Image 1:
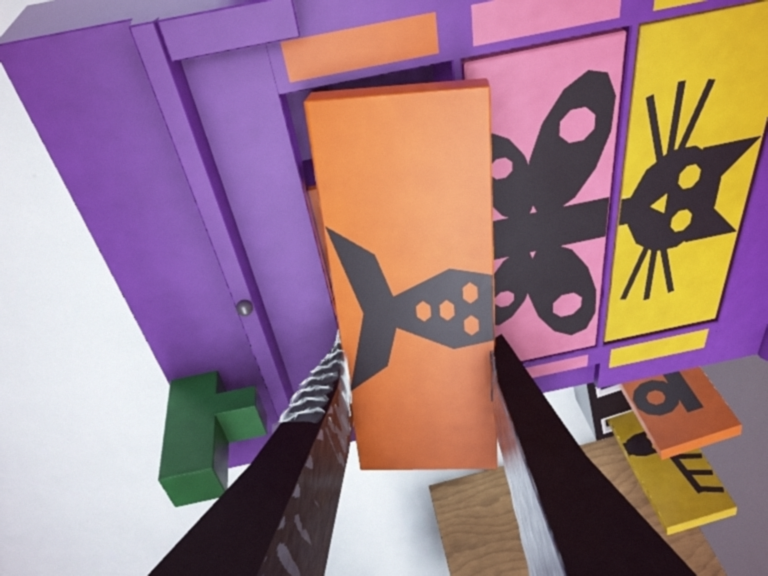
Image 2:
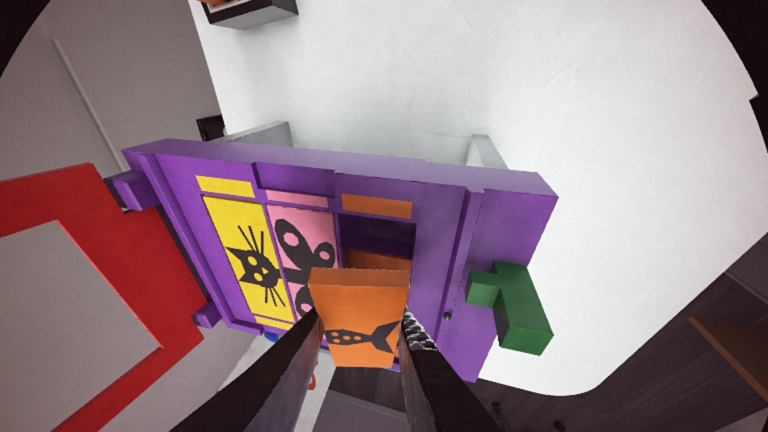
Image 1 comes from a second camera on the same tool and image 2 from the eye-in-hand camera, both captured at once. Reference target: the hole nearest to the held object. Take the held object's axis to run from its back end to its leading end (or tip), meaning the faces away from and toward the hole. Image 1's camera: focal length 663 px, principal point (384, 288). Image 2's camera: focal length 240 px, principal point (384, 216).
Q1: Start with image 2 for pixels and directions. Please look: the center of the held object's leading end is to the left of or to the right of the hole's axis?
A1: Left
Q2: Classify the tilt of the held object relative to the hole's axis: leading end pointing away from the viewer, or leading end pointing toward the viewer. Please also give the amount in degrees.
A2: 9 degrees toward
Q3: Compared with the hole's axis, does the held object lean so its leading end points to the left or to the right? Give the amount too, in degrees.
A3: 14 degrees left
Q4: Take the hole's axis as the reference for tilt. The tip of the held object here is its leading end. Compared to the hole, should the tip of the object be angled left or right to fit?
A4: Right.
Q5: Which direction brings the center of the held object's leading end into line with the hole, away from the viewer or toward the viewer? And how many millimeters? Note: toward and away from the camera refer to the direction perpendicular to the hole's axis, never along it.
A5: 3.1 mm toward
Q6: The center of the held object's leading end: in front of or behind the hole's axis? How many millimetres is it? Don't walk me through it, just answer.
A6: 3.1 mm behind
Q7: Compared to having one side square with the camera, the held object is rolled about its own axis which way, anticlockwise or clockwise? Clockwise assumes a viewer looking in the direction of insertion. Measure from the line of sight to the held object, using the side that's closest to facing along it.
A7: Anticlockwise
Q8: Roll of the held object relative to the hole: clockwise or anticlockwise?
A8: Clockwise
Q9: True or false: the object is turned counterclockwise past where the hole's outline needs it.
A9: False
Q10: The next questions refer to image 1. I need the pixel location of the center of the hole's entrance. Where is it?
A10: (395, 260)
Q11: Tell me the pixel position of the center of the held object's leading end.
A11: (415, 295)
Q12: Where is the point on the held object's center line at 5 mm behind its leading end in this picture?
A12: (414, 306)
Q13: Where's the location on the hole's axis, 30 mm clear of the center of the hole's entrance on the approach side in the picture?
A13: (419, 345)
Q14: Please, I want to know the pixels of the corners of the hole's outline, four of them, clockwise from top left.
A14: (277, 94), (453, 59), (475, 374), (355, 400)
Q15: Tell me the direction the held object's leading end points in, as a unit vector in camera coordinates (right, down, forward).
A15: [0.08, -0.49, 0.87]
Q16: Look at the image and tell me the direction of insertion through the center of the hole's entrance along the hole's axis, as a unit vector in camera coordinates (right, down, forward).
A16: [-0.16, -0.63, 0.76]
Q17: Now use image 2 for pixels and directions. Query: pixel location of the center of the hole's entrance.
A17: (375, 292)
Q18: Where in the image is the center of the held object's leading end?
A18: (362, 323)
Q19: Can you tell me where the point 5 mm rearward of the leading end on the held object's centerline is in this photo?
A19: (362, 333)
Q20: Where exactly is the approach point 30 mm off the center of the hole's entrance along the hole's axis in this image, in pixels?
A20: (358, 346)
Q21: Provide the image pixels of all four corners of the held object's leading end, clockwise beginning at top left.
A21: (311, 266), (408, 269), (391, 354), (336, 353)
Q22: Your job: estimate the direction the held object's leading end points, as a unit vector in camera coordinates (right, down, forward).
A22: [0.01, -0.69, 0.73]
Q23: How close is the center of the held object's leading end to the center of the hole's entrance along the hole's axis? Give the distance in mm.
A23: 17.1 mm
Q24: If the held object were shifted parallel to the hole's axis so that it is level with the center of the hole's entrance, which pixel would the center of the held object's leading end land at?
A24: (372, 295)
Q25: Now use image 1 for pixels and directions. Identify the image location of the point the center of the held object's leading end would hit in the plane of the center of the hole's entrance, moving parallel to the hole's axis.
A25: (401, 250)
